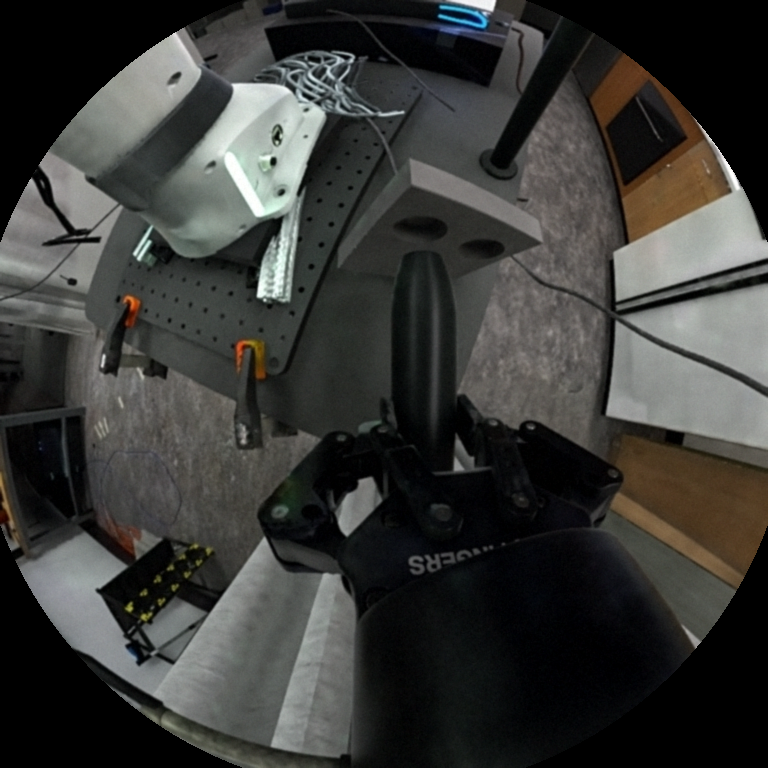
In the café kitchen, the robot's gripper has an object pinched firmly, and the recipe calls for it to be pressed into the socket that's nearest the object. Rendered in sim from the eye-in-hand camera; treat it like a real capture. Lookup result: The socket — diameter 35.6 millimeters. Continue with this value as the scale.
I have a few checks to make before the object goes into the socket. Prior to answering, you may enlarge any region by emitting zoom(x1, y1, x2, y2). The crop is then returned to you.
zoom(280, 130, 600, 450)
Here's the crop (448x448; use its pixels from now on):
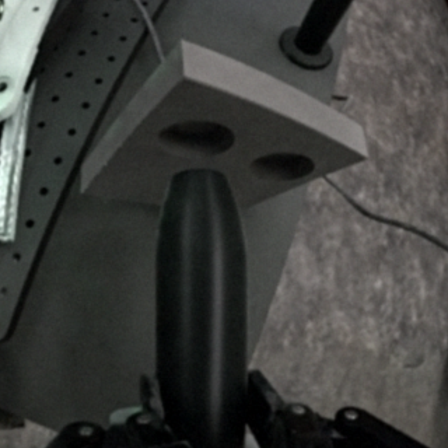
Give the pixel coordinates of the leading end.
(199, 176)
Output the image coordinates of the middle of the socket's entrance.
(195, 140)
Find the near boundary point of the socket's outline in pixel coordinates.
(194, 120)
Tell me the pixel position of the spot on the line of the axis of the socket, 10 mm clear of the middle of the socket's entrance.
(196, 159)
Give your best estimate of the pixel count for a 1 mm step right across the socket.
2.2
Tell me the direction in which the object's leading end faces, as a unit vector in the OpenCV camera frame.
[-0.01, -1.00, -0.09]
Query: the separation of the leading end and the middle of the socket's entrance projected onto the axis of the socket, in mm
19.9
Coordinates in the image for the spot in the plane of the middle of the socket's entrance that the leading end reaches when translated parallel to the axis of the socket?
(196, 137)
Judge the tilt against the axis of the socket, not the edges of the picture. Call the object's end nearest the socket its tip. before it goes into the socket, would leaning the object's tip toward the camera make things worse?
yes
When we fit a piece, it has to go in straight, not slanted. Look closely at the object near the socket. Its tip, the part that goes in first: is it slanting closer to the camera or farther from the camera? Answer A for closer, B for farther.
A
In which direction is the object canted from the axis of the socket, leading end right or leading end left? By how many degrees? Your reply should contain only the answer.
1° right
